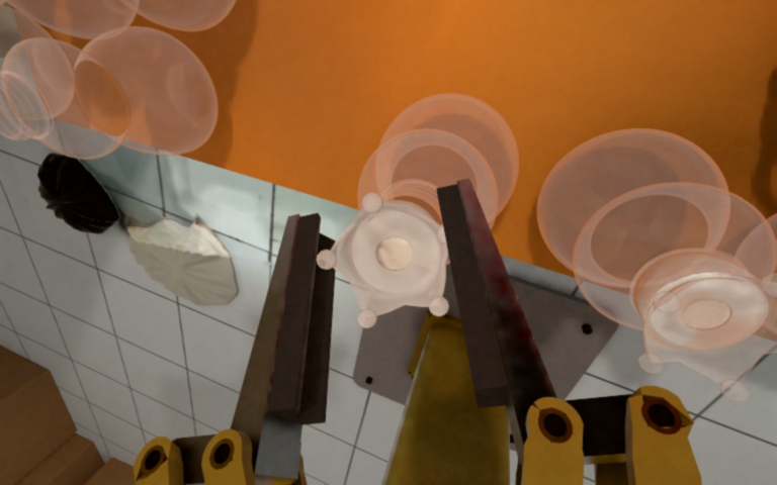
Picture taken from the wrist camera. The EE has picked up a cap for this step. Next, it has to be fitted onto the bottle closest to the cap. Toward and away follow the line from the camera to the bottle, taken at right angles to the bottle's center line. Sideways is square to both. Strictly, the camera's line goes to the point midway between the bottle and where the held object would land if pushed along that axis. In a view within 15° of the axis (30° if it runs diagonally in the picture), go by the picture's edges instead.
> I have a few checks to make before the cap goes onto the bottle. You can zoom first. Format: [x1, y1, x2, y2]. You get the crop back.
[310, 130, 500, 320]
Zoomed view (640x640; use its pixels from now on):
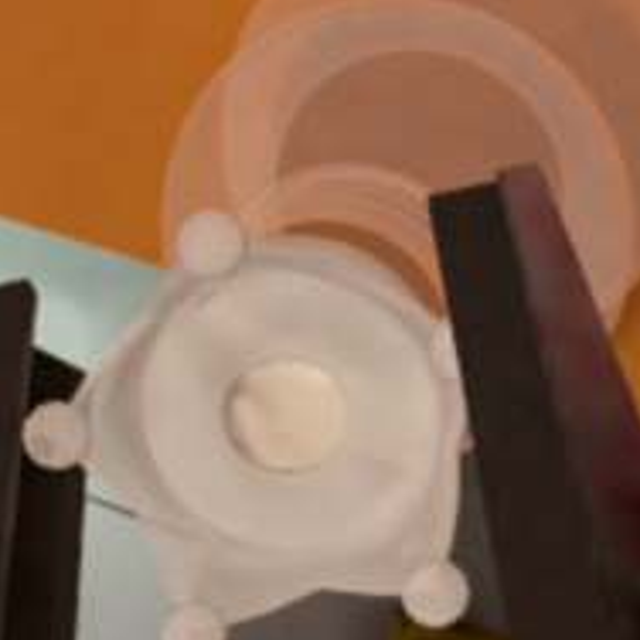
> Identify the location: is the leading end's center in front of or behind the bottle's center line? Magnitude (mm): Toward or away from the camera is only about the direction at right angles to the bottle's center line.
4.6 mm behind
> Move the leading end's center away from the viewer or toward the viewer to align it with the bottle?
toward
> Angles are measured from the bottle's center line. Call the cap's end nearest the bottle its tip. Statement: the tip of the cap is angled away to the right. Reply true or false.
false
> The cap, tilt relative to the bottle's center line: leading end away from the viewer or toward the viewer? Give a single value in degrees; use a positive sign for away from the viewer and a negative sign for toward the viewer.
14
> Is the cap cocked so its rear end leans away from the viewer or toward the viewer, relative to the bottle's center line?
toward
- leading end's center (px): (296, 379)
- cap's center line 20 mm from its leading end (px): (279, 430)
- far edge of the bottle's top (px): (269, 434)
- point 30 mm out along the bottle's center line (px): (262, 447)
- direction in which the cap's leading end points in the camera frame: [0.13, -0.29, 0.95]
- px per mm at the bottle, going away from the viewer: 6.5
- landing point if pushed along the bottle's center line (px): (309, 360)
